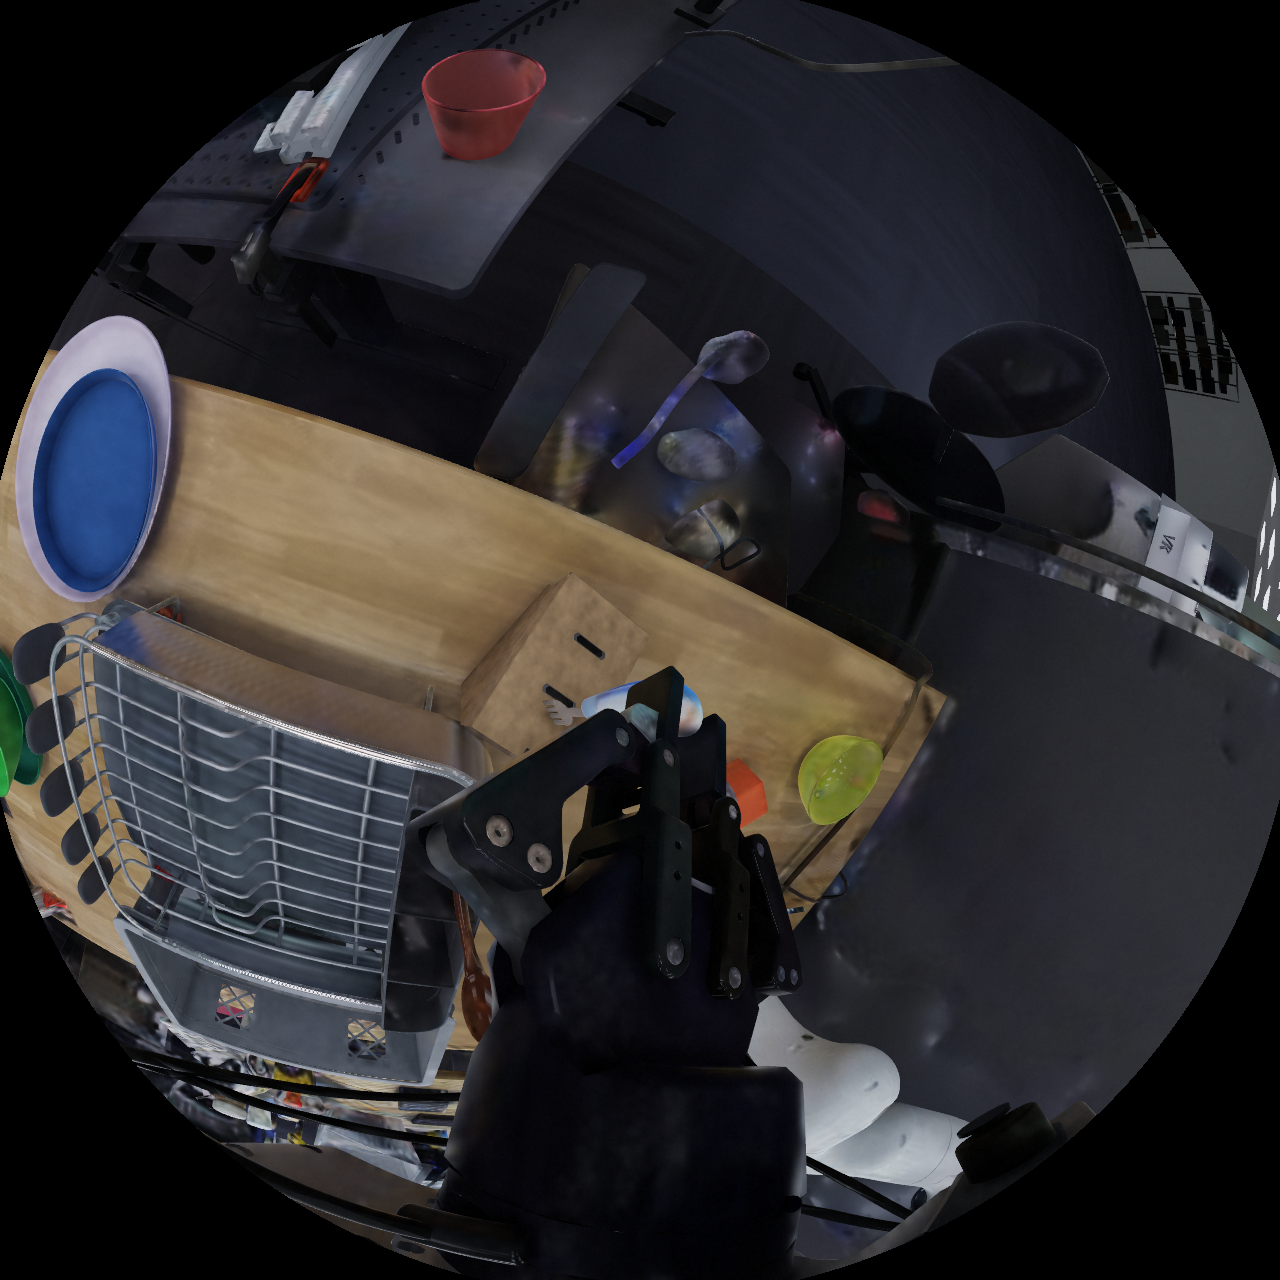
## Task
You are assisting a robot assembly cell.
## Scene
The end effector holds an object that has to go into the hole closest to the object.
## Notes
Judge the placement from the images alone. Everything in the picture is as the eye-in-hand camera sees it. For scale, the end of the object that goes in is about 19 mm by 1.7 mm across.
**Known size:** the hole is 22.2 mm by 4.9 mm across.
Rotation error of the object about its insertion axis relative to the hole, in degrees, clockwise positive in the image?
+26.7

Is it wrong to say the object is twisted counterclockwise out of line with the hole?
Yes

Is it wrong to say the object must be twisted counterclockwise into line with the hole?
No

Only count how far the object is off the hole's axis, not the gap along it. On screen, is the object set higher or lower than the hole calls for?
lower

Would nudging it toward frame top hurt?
No

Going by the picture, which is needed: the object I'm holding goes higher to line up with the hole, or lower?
higher

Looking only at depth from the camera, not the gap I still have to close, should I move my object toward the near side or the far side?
Toward the far side.

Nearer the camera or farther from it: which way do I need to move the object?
Farther from it.

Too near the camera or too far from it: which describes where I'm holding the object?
Too near the camera.

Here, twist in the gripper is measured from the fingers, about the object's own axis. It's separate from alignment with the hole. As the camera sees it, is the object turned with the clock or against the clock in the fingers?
with
